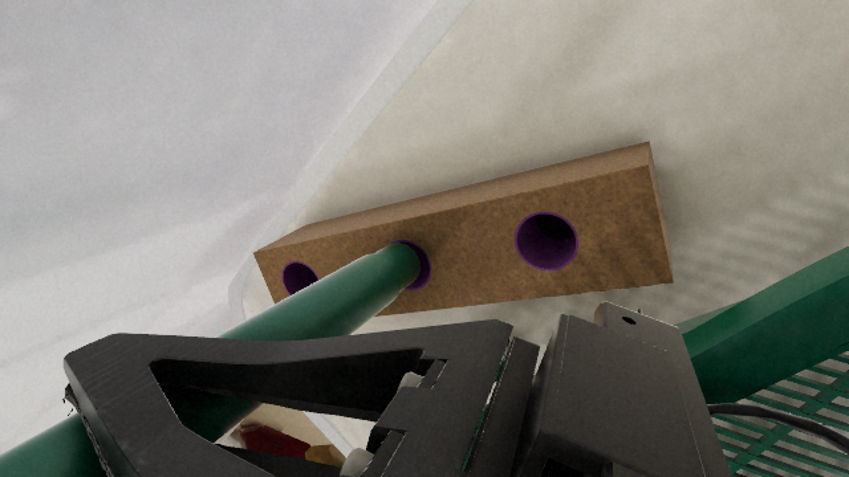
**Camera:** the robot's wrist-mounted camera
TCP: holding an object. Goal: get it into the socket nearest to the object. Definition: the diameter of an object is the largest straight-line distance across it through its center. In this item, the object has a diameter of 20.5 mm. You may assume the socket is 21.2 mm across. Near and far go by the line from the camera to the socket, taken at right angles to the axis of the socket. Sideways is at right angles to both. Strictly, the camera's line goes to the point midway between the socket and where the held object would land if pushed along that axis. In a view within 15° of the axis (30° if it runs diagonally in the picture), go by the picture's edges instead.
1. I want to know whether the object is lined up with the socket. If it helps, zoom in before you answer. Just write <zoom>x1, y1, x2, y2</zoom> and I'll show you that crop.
<zoom>280, 170, 490, 380</zoom>
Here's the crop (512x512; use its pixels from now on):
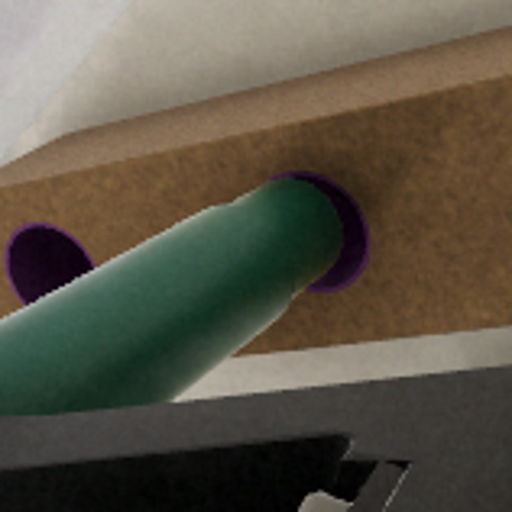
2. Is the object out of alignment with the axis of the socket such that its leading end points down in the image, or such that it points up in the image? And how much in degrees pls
down, 4°
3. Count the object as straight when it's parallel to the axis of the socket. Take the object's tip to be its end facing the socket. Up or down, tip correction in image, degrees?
Up 4°
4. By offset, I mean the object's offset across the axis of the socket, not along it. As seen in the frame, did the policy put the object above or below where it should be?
Above
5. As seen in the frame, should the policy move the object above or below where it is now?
Below
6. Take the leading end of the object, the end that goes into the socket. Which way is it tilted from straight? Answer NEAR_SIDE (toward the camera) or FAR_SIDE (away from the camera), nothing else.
FAR_SIDE
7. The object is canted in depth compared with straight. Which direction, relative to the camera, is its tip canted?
Away from the camera
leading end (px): (294, 229)
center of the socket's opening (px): (309, 232)
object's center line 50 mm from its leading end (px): (127, 339)
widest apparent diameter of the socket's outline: 123 px
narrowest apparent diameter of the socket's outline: 100 px
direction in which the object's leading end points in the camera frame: [0.40, -0.25, 0.88]
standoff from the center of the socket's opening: 3.3 mm
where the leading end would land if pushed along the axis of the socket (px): (302, 221)
